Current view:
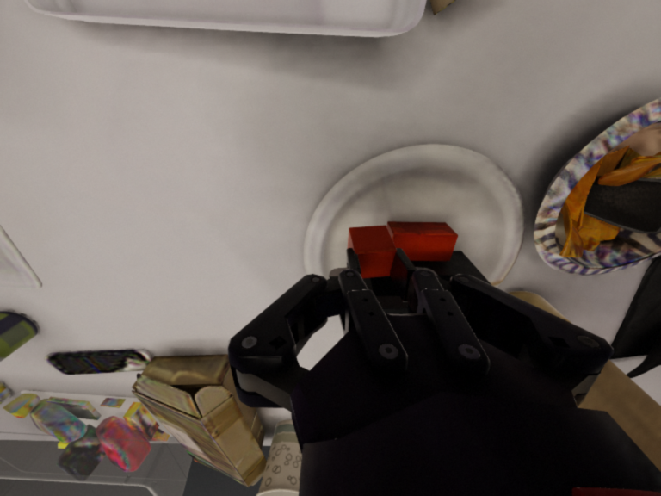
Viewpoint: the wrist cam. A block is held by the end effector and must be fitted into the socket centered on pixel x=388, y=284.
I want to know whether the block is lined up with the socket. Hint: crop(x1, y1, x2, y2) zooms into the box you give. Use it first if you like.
crop(290, 190, 420, 320)
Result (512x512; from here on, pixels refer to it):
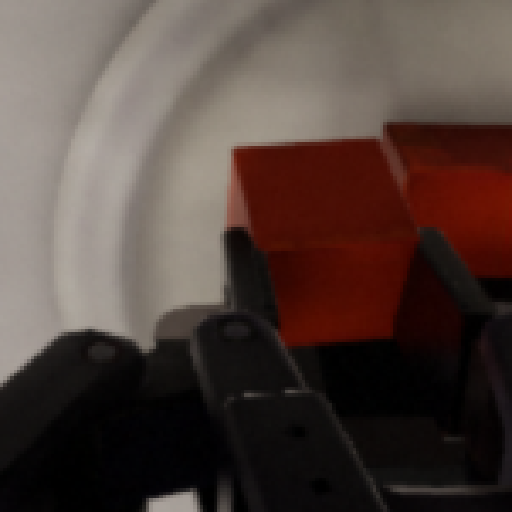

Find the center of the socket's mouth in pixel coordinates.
(389, 371)

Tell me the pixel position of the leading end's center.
(304, 291)

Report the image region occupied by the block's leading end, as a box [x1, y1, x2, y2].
[223, 235, 393, 352]

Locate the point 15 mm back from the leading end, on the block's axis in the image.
(313, 240)

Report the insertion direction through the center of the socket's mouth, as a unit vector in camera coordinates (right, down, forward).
[0.00, 0.86, 0.51]

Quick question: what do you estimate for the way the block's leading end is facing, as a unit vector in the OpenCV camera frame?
[0.00, 0.69, 0.72]

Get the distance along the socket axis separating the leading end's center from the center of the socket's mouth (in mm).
23.2 mm

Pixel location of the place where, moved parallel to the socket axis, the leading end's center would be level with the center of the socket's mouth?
(295, 379)

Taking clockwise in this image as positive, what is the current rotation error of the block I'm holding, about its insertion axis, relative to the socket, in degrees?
-8°

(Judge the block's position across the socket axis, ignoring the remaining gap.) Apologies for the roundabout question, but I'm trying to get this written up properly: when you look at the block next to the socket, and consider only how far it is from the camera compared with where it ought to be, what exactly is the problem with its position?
It's too close to the camera

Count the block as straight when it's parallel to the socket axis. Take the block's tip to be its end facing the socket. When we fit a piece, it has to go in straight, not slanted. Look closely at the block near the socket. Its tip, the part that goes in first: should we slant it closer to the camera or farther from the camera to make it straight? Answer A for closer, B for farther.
A

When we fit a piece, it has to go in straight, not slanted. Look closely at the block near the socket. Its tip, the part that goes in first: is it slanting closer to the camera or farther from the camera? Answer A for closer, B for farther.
B
